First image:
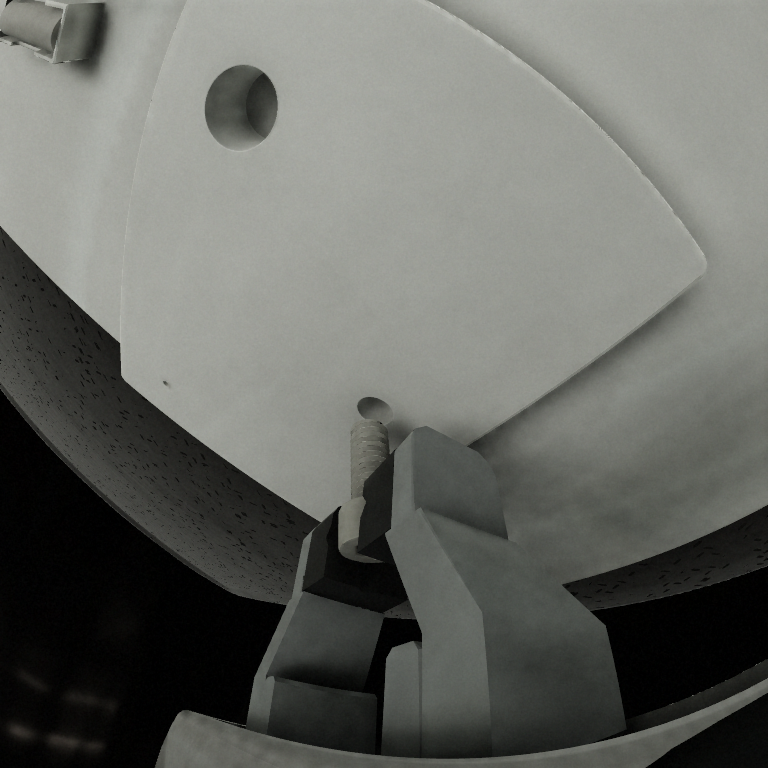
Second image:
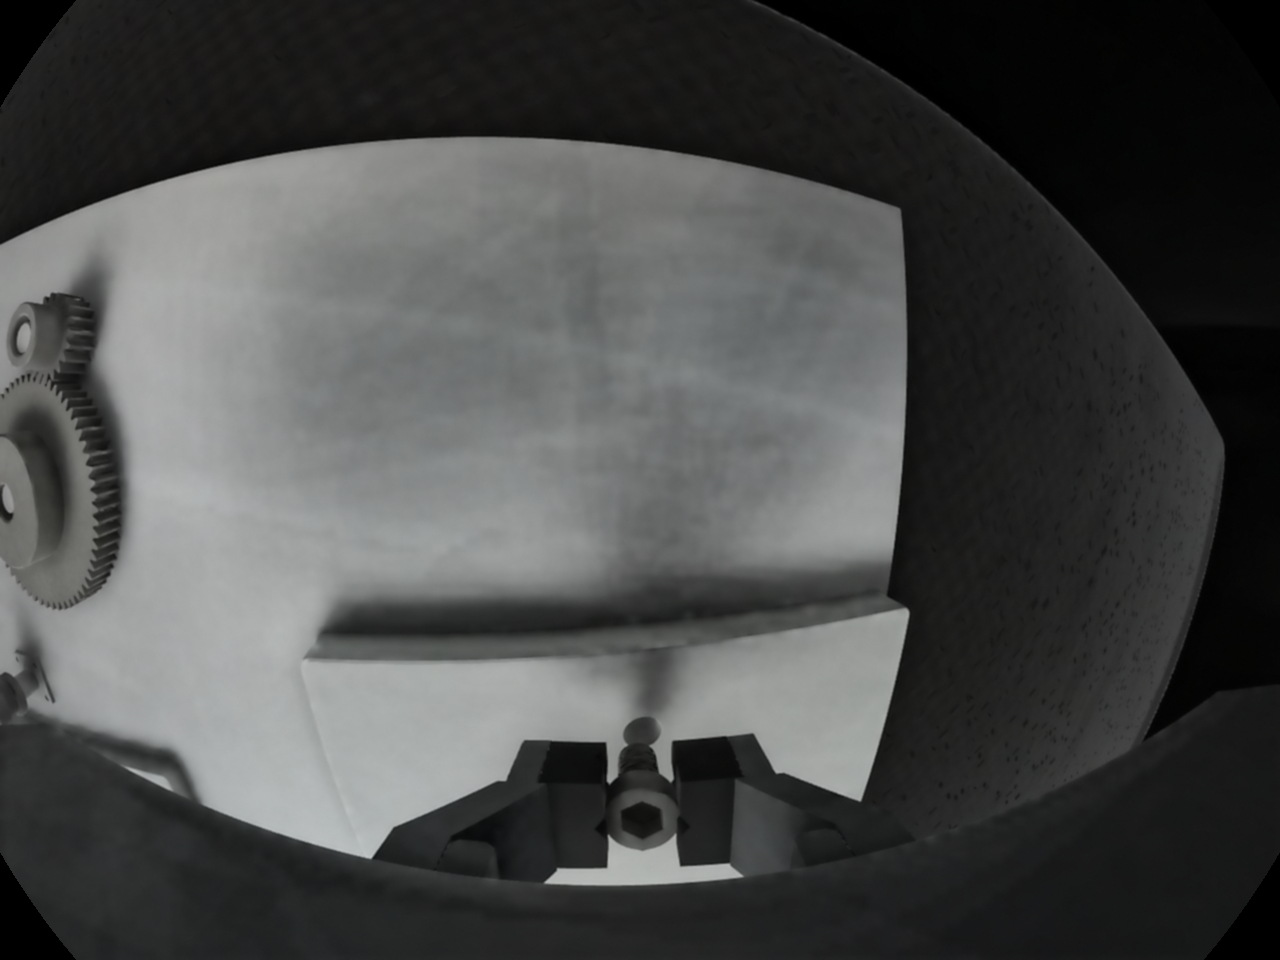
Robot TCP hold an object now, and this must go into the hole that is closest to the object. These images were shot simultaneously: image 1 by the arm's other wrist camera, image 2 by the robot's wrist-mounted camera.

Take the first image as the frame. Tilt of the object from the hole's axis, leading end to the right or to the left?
Left

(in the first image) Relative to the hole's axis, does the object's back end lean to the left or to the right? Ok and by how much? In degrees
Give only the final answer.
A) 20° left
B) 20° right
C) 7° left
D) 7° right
B

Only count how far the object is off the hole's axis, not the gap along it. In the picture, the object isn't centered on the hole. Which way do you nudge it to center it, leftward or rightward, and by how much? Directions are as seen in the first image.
Leftward, 1 mm

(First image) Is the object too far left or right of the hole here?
right

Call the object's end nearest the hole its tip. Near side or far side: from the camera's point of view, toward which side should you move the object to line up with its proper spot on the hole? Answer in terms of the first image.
Far side

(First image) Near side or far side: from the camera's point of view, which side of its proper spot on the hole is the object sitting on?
Near side

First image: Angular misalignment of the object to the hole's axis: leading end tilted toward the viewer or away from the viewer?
Away
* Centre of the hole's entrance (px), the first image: [374, 411]
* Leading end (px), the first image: [369, 431]
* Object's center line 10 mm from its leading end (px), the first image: [370, 467]
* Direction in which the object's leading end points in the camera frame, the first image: [-0.06, -0.66, 0.75]
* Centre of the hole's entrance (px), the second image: [642, 732]
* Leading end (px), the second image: [637, 759]
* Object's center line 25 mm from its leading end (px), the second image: [641, 811]
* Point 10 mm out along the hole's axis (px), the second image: [654, 758]
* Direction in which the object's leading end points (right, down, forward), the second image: [-0.03, 0.16, 0.99]
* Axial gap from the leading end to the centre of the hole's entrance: 9 mm
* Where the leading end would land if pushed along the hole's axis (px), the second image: [627, 735]
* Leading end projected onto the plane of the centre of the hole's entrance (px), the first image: [381, 404]

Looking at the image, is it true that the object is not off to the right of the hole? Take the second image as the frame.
Yes

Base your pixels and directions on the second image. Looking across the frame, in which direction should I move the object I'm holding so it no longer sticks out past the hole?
To the right.
